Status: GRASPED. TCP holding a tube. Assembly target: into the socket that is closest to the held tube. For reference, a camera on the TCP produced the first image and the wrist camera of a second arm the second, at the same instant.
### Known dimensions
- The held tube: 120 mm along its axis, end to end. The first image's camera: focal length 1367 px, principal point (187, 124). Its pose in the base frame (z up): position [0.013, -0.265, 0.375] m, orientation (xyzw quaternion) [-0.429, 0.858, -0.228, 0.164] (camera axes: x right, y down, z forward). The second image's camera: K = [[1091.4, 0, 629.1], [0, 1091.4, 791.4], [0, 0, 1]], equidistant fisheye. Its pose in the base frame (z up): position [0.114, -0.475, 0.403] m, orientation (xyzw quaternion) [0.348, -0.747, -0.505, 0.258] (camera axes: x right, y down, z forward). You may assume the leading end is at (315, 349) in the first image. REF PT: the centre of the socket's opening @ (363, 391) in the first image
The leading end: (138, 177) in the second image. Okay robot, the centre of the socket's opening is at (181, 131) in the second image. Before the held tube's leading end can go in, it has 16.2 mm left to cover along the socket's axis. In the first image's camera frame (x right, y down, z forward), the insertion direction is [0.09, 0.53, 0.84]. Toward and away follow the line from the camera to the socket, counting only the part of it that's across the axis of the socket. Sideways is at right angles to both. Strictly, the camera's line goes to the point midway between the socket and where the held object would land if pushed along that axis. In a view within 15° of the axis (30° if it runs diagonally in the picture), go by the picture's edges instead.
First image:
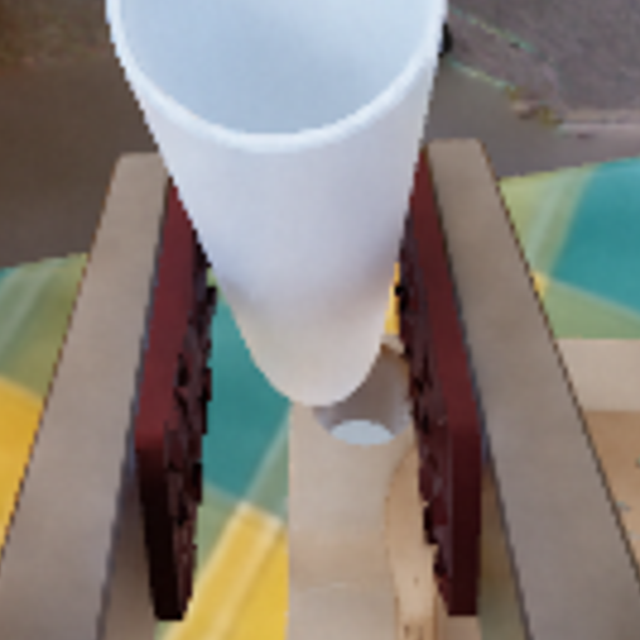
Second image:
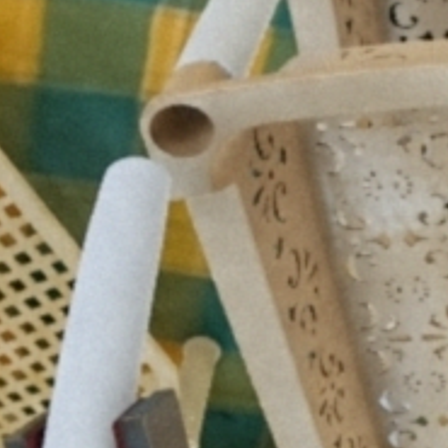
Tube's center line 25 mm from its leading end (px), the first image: (312, 316)
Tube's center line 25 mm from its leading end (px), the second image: (119, 266)

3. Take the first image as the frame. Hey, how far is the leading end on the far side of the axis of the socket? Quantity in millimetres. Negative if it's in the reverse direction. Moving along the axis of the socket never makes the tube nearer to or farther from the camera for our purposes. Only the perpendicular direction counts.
-1
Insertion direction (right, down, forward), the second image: [-0.03, -0.93, 0.36]
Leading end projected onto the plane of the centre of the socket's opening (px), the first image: (316, 393)
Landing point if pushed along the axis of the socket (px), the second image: (156, 137)
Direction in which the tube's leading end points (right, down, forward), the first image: [0.11, 0.32, 0.94]
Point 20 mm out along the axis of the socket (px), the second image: (161, 181)
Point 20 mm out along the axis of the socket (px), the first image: (366, 336)

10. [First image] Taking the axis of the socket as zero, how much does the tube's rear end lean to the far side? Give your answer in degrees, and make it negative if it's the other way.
-14

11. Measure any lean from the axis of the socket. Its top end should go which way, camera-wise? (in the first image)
Away from the camera.

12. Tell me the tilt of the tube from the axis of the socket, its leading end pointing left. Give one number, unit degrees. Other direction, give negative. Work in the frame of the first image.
0

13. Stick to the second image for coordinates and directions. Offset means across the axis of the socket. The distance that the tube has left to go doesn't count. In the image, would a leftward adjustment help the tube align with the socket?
No

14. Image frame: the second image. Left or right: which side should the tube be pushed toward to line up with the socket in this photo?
right
